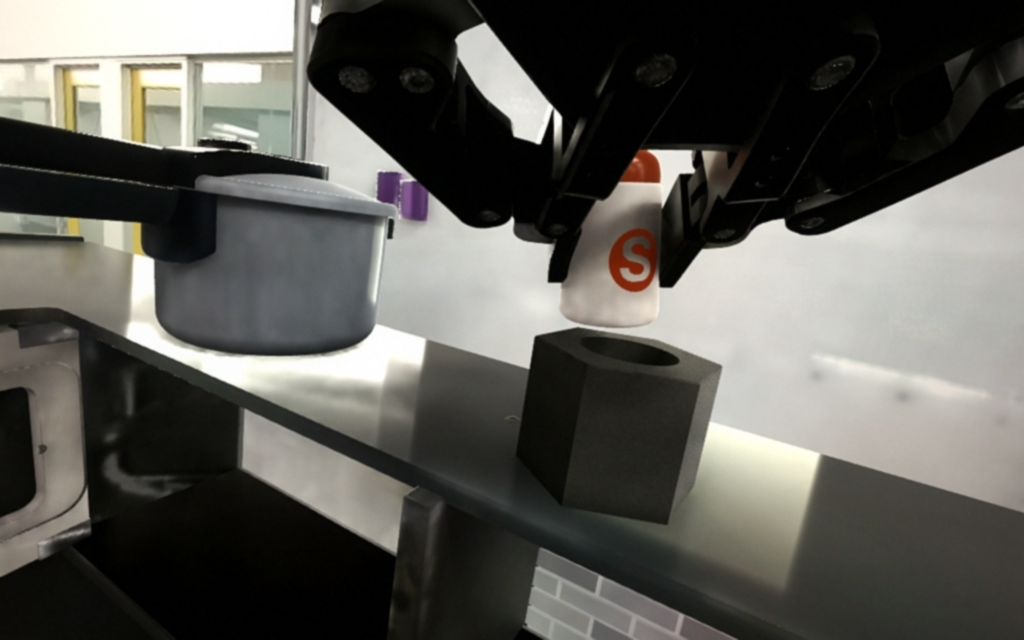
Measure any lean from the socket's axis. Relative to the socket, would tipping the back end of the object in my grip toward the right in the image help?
Yes
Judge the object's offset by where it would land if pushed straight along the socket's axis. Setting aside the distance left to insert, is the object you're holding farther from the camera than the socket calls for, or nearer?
Nearer
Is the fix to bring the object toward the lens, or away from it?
Away from the lens, 3 mm.
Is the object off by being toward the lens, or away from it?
Toward the lens, 3 mm.
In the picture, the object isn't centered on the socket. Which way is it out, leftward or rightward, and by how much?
Leftward, 9 mm
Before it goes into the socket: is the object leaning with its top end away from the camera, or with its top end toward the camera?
toward
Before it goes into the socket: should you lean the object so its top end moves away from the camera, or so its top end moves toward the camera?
away
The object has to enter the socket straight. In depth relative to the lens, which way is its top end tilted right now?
Toward the lens
